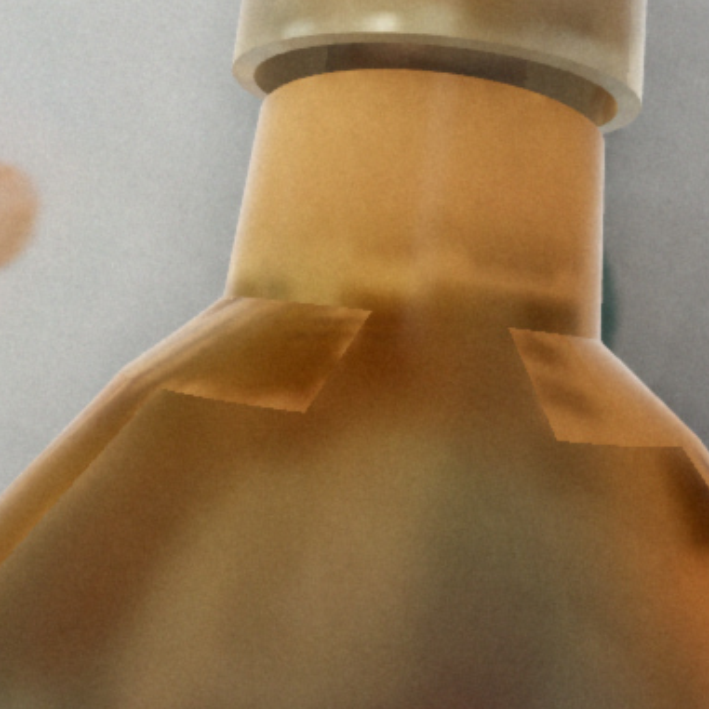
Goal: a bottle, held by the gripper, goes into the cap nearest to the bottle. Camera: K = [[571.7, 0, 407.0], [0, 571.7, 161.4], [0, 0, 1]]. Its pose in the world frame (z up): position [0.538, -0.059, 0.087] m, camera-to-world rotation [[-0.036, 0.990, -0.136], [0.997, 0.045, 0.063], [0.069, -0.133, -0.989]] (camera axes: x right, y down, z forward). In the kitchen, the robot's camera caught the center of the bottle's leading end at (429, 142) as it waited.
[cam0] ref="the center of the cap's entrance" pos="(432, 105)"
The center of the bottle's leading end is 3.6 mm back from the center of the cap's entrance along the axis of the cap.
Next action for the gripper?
Swing the bottle's back end 8 degrees away from the viewer, pivoting on its leading end. Move the bottle 2 mm toward the viewer. Then slide it straight in.

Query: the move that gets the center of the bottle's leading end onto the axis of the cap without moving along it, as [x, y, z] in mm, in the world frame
[0.0, -0.2, 1.9]

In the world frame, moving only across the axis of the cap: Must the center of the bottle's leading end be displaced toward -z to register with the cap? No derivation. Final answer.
No

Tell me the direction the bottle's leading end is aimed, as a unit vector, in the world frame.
[-0.99, 0.09, -0.14]

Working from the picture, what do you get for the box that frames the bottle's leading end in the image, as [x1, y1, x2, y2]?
[261, 69, 603, 186]

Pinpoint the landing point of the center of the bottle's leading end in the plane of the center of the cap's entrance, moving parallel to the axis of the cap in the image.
(432, 109)

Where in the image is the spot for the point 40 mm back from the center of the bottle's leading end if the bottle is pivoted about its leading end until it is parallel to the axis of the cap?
(388, 552)

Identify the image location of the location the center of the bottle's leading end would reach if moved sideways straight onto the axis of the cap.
(428, 139)
